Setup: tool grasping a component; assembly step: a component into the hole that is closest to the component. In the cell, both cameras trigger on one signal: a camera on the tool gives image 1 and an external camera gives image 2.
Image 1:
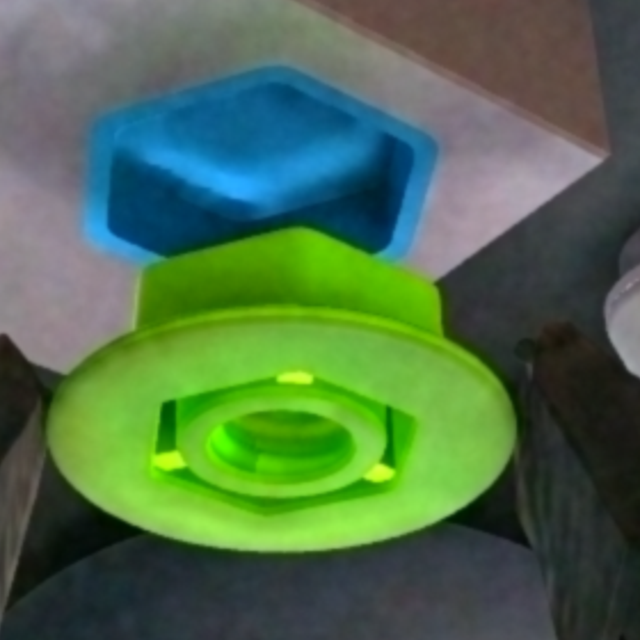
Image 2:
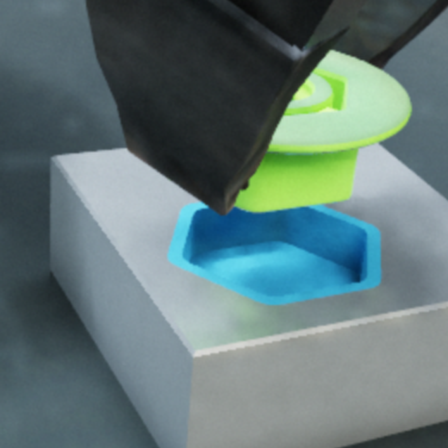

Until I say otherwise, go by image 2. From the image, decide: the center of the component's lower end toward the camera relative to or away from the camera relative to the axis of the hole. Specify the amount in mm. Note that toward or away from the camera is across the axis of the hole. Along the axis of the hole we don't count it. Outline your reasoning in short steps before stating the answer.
Image 2: leading end at [261, 168], hole at [278, 243]
Image 1: leading end at [281, 321], hole at [257, 191]
Let g be the gap along the axis, d the offset away from image 2's camera, and s the offset to the right in image 2
s ≈ -3.2 mm
In image 2 it looks 9.6 mm out along the axis: 0.88 g + 0.48 d + 0.01 s = 9.6
In image 1 it looks 1.9 mm across the axis (right is positive): -0.91 d - 0.42 s = 1.9
Solving: g = 11.3 mm, d = -0.6 mm
Answer: toward, 0.6 mm
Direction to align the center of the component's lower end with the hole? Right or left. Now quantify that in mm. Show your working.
Leading end at [261, 168], hole at [278, 243]
Gap along the axis ≈ 11.4 mm
Pushed straight in, it lands at [254, 243]
Its miss has a component of 23.7 px left
Scale that way ≈ 7.3 px/mm
Offset = 23.7 / 7.3 = 3.2 mm
Answer: right, 3.2 mm
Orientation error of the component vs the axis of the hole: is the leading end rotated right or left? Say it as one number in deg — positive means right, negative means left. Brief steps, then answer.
Leading end at [261, 168]
10 mm back along its center line: [268, 98]
If it were straight, that would be at [268, 98]
The difference has a component of 0.4 px left
At about 7.82 px/mm, that's 0.4 / 7.82 = 0.1 mm
Its back end leans asin(0.1 / 10) = 1° that way, so its leading end points right
Answer: 1
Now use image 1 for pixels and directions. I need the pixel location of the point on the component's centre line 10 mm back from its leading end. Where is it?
[281, 427]
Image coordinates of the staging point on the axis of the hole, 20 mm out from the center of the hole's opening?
[257, 393]
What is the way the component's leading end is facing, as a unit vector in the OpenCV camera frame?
[0.00, -0.81, 0.59]
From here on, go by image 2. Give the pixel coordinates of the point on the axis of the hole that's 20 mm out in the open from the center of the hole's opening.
[292, 109]
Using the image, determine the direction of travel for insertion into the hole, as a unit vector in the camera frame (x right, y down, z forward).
[-0.13, 0.87, 0.48]
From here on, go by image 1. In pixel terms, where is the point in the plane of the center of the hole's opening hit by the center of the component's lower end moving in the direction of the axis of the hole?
[280, 210]
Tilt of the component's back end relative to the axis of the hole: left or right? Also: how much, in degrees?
left, 1 deg
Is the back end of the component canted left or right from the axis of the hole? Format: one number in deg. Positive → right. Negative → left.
-1
